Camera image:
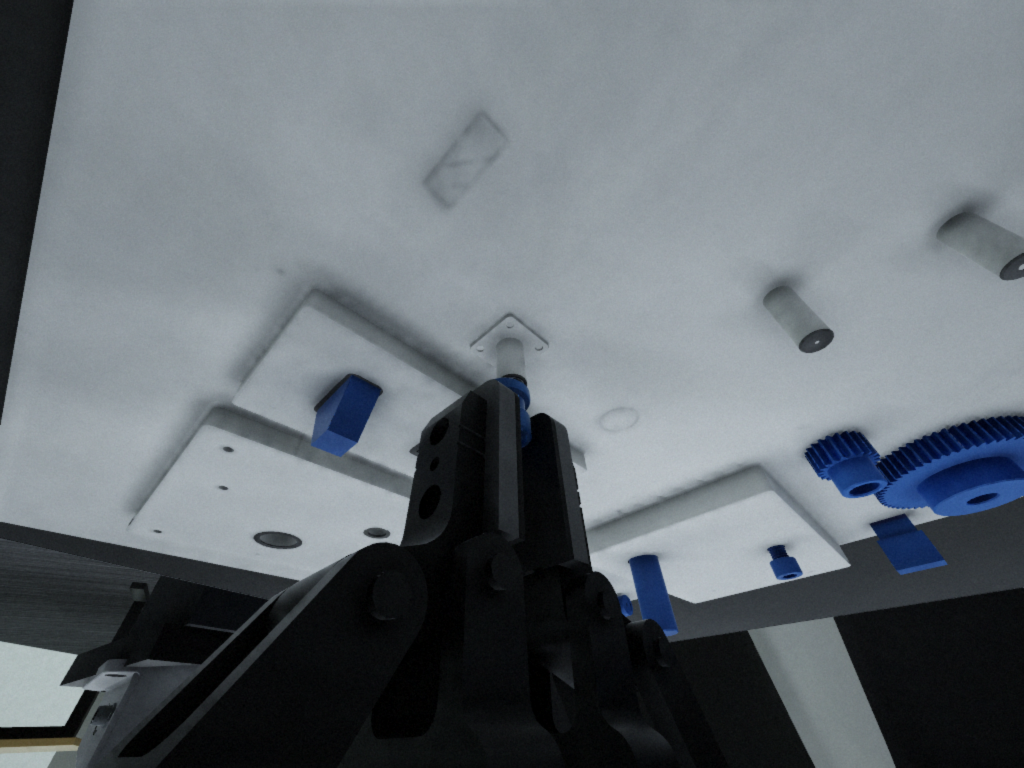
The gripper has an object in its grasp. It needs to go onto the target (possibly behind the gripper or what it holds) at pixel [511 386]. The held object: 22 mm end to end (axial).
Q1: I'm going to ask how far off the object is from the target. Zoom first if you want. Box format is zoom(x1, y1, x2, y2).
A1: zoom(440, 350, 540, 450)
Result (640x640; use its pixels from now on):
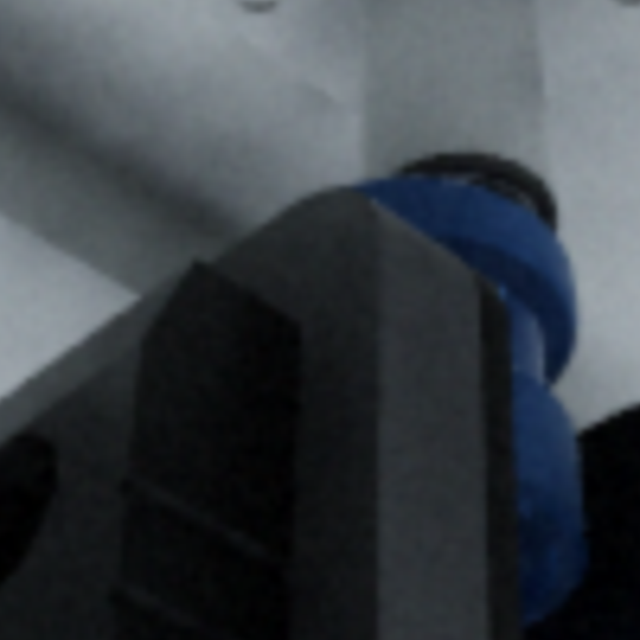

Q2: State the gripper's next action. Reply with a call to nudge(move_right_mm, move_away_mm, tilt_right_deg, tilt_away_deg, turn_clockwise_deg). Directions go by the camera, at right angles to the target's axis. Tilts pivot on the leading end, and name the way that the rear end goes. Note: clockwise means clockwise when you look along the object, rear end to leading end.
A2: nudge(2.3, -2.7, 0, 0, 0)

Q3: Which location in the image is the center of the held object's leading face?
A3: (408, 283)

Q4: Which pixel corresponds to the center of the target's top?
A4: (460, 230)

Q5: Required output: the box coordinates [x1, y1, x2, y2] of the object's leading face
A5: [240, 167, 573, 388]

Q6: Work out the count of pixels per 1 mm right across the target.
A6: 23.5

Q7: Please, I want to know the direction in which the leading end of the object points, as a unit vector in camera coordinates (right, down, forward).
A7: [-0.03, -0.73, 0.68]

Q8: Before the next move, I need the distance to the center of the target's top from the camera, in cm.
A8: 10.6 cm

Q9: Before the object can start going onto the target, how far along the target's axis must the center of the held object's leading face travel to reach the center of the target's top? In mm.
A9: 0 mm

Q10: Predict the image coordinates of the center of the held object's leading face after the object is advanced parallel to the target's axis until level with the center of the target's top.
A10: (407, 276)
